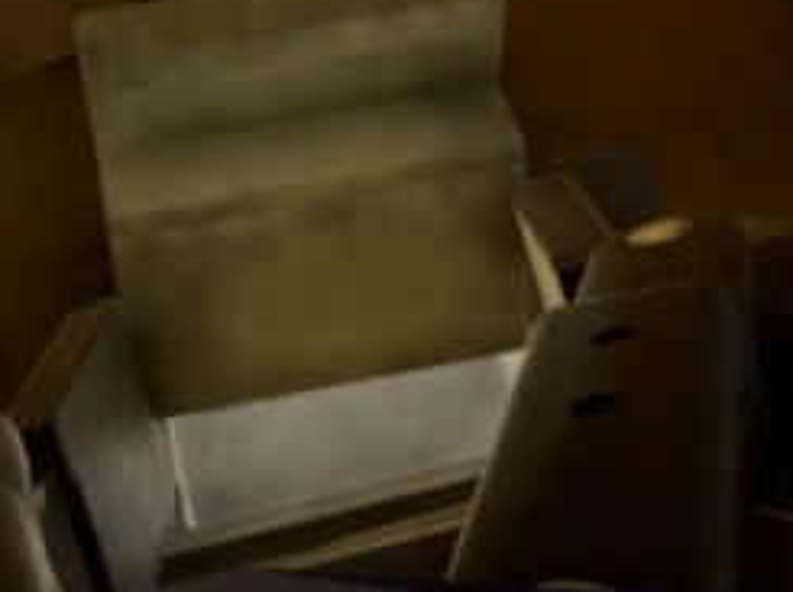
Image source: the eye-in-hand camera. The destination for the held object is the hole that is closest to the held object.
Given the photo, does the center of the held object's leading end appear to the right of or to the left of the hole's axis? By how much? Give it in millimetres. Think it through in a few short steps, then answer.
Leading end at (319, 318), hole at (356, 395)
Gap along the axis ≈ 9.3 mm
Pushed straight in, it lands at (320, 350)
Its miss has a component of 35.7 px to the left
Scale that way ≈ 8.53 px/mm
Offset = 35.7 / 8.53 = 4.2 mm
Final answer: left, 4.2 mm
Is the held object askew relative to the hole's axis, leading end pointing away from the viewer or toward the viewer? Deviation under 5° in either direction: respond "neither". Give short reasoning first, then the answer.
Leading end at (319, 318)
30 mm back along its center line: (313, 133)
If it were straight, that would be at (314, 190)
The difference has a component of 60.8 px away from the viewer
At about 8.93 px/mm, that's 60.8 / 8.93 = 6.8 mm
Its back end leans asin(6.8 / 30) = 13° that way, so its leading end points toward the viewer
Final answer: toward
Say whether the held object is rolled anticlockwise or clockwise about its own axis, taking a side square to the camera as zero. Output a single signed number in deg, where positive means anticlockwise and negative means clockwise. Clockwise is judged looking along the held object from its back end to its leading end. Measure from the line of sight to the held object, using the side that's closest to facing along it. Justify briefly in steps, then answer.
Across its leading end, its midline runs from (131, 353) to (502, 284)
Square to the camera, that would run from (130, 323) to (510, 313)
So it's rolled about 11° anticlockwise
Final answer: 11
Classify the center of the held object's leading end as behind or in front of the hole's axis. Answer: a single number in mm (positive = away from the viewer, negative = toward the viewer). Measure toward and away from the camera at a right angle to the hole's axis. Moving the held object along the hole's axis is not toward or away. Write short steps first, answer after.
Leading end at (319, 318), hole at (356, 395)
Gap along the axis ≈ 9.3 mm
Pushed straight in, it lands at (320, 350)
Its miss has a component of 44.7 px away from the viewer
Scale that way ≈ 8.15 px/mm
Offset = 44.7 / 8.15 = 5.5 mm
Final answer: 5.5
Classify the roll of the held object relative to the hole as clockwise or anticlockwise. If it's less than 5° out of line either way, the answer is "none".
none
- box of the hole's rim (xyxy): [153, 271, 569, 531]
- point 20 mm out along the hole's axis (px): (357, 325)
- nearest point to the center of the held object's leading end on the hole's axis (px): (357, 364)
